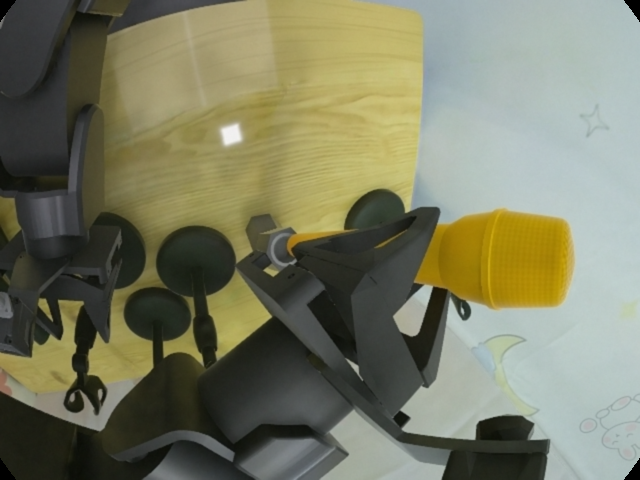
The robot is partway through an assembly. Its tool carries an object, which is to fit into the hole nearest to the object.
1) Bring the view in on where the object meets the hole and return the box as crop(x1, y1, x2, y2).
crop(250, 190, 350, 290)
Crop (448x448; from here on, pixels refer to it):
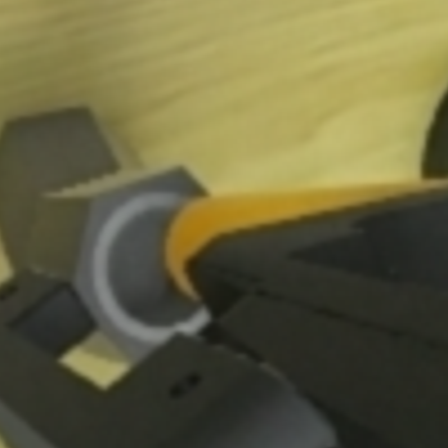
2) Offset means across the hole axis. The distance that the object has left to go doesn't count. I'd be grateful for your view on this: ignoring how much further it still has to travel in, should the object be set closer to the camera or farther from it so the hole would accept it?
closer
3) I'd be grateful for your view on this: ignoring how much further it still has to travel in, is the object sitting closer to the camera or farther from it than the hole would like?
farther
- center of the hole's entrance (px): [163, 267]
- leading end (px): [210, 248]
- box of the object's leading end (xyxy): [163, 197, 254, 299]
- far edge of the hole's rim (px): [217, 271]
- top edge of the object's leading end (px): [214, 197]
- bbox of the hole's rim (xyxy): [106, 206, 217, 328]
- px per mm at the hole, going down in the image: 4.2
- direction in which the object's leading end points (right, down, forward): [-0.53, -0.02, 0.85]
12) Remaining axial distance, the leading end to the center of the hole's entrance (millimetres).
Unclear at this size: roughly 0 to 21 mm. A closer look would settle it.
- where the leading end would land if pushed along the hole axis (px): [189, 247]
